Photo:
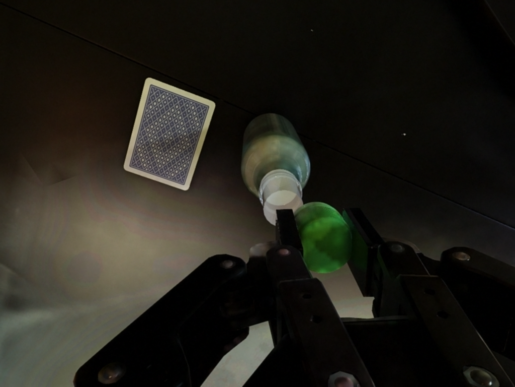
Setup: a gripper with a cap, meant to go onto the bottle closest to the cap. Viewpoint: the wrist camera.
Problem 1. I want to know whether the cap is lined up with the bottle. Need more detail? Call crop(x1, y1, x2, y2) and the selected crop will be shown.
crop(240, 140, 390, 290)
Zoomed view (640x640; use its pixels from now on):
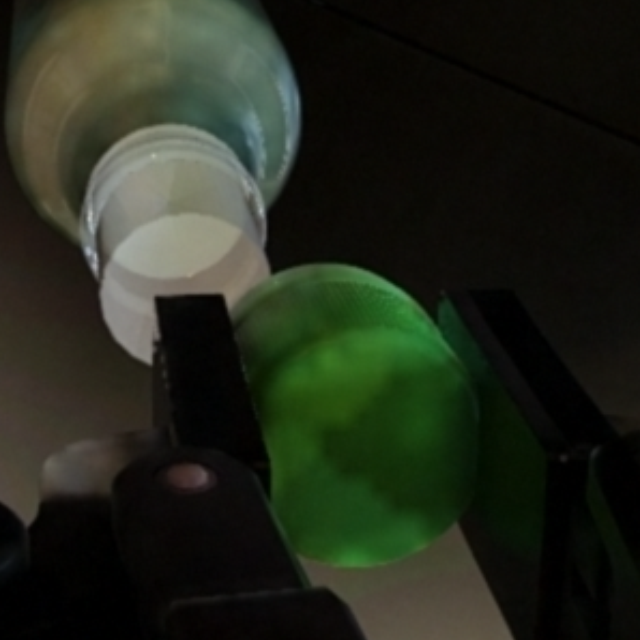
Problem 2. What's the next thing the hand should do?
Swing the cap's rear end 3° left and 7° farther from the camera, pivoting on its leading end. Move the cap 12.5 mm left and 3.8 mm closer to the camera. Then push it straight on.
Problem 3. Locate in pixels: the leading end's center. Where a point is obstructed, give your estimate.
(320, 373)
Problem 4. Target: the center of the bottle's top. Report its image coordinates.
(186, 294)
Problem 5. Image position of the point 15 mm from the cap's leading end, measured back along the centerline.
(345, 422)
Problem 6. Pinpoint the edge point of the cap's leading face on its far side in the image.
(347, 476)
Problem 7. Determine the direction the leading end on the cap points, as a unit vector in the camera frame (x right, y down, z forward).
[-0.02, -0.24, 0.97]
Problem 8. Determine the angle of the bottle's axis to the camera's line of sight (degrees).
24
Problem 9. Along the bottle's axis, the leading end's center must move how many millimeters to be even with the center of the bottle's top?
21.0 mm
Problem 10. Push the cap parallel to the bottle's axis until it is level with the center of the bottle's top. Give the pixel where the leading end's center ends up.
(293, 295)
